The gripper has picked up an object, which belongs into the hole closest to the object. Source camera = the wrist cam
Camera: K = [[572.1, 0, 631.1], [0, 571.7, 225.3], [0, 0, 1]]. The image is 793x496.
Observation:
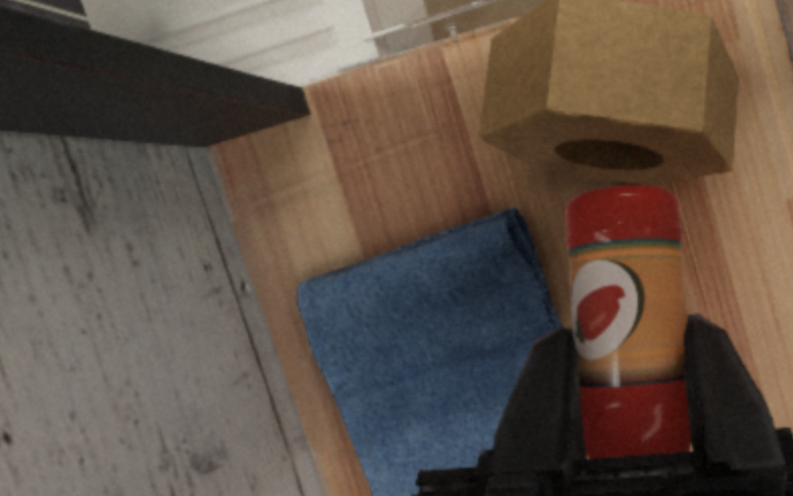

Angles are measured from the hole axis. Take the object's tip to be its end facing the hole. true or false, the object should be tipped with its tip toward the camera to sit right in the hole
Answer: true
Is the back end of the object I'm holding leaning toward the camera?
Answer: Yes.
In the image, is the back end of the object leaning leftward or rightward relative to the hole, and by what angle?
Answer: Rightward, 9°
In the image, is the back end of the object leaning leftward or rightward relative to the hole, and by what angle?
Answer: Rightward, 9°
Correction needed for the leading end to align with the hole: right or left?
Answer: Left
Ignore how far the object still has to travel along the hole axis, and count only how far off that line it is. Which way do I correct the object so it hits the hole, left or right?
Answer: left
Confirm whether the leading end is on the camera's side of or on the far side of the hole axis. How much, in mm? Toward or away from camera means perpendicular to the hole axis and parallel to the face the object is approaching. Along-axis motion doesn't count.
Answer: Can't tell exactly from this view: probably between 25.0 mm to the camera's side and 13.0 mm to the camera's side. A closer look or another angle would help.
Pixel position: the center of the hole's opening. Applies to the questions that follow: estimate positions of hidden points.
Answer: [609, 156]
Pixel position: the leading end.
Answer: [621, 196]
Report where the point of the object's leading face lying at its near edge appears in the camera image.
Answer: [623, 182]
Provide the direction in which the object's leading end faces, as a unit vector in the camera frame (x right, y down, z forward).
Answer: [-0.07, -0.98, 0.18]
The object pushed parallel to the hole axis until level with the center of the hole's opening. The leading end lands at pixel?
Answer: [626, 143]
